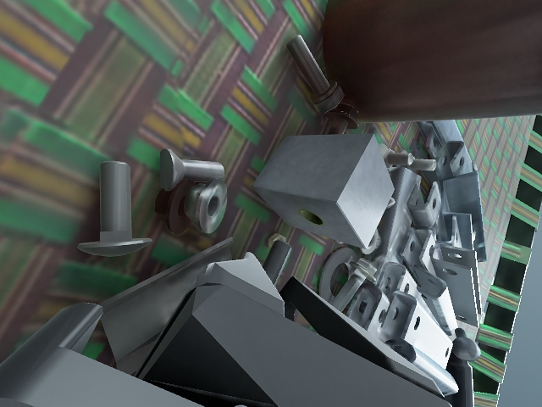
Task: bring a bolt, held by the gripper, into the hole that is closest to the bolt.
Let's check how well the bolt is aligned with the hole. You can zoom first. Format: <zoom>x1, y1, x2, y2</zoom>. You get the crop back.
<zoom>210, 160, 340, 290</zoom>
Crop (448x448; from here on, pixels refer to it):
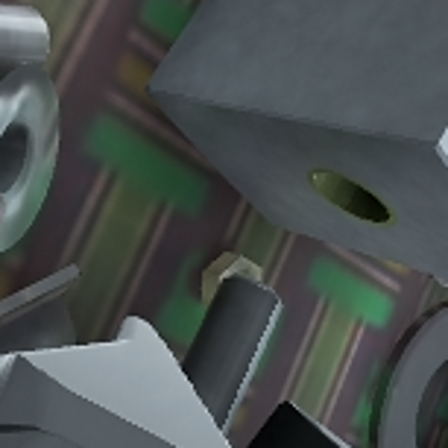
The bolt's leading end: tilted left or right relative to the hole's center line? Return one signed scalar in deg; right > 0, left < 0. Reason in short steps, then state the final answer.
Leading end at [254, 287]
10 mm back along its center line: [228, 346]
If it were straight, that would be at [221, 343]
The difference has a component of 6.9 px right
At about 6.71 px/mm, that's 6.9 / 6.71 = 1.0 mm
Its rear end leans asin(1.0 / 10) = 6° that way, so its leading end points left
Final answer: -6
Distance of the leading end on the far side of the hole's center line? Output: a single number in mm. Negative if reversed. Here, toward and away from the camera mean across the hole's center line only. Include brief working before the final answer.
Leading end at [254, 287], hole at [351, 198]
Gap along the axis ≈ 21.2 mm
Pushed straight in, it lands at [320, 175]
Its miss has a component of 4.2 px toward the camera
Scale that way ≈ 2.08 px/mm
Offset = 4.2 / 2.08 = 2.0 mm
Final answer: -2.0
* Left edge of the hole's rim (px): [313, 176]
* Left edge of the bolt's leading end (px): [224, 272]
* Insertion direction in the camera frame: [0.51, -0.80, 0.30]
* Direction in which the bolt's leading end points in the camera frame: [0.42, -0.82, 0.39]
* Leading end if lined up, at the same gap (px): [287, 310]
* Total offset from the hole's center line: 6.4 mm
